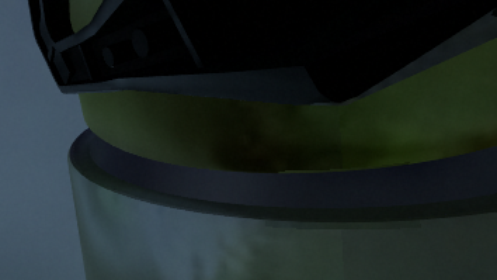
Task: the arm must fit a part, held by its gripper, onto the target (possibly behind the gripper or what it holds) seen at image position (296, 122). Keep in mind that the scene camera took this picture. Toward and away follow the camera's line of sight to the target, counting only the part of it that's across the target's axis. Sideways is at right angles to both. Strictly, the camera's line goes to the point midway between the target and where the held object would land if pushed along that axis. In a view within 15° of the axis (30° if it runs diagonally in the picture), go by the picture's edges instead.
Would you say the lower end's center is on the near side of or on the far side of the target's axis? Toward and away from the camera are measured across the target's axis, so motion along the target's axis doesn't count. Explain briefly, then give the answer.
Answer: Lower end at (291, 74), target at (296, 122)
Gap along the axis ≈ 7.1 mm
Pushed straight on, it lands at (294, 109)
Its miss has a component of 12.8 px to the far side
Scale that way ≈ 1.3 px/mm
Offset = 12.8 / 1.3 = 9.8 mm
Answer: Far side
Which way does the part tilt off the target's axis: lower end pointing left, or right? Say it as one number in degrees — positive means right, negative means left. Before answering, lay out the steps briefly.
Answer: Lower end at (291, 74)
10 mm back along its center line: (286, 24)
If it were straight, that would be at (287, 23)
The difference has a component of 0.9 px left
At about 5.77 px/mm, that's 0.9 / 5.77 = 0.2 mm
Its top leans asin(0.2 / 10) = 1° that way, so its lower end points right
Answer: 1
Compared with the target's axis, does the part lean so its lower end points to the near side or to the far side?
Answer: Far side
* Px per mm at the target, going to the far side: 1.4
